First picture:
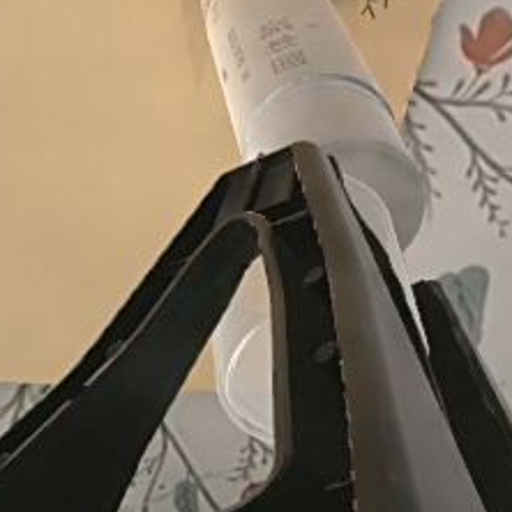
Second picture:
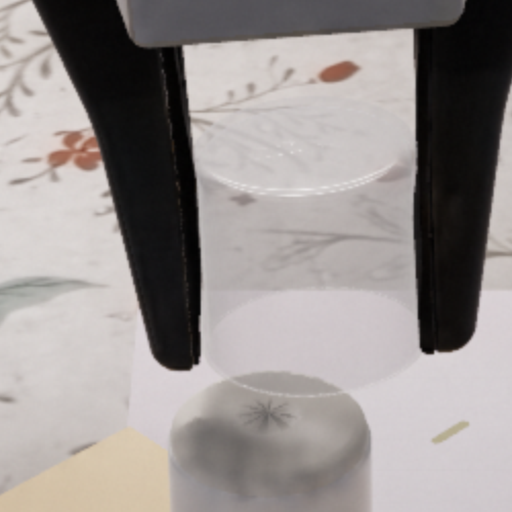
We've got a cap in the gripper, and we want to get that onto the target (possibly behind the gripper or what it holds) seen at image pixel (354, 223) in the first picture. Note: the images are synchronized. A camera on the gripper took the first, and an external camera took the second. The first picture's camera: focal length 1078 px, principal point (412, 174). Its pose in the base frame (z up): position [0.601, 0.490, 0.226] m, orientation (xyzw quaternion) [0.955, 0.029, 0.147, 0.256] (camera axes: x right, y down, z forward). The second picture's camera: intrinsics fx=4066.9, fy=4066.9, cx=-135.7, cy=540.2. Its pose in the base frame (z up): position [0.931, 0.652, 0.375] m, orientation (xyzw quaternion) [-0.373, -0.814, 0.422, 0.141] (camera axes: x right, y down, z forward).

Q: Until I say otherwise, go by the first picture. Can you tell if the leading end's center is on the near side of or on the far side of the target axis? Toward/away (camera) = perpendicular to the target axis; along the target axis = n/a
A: Near side

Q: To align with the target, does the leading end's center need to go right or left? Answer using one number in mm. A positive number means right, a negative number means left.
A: 8.2

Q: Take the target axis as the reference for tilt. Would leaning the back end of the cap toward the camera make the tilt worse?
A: No
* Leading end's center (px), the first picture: (299, 245)
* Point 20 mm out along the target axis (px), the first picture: (388, 307)
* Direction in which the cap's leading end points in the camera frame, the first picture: [-0.21, -0.57, 0.80]
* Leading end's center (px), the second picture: (315, 340)
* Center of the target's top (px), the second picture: (268, 412)
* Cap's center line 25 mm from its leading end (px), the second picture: (302, 145)
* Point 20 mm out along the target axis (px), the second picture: (263, 266)
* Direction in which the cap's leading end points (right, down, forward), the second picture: [0.11, 0.84, 0.52]
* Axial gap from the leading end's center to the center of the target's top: 5.0 mm
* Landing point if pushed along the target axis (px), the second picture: (315, 376)
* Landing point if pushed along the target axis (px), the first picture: (292, 226)

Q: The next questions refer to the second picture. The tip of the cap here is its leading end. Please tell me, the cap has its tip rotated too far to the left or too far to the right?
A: Too far to the right.

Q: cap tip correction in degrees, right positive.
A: -2
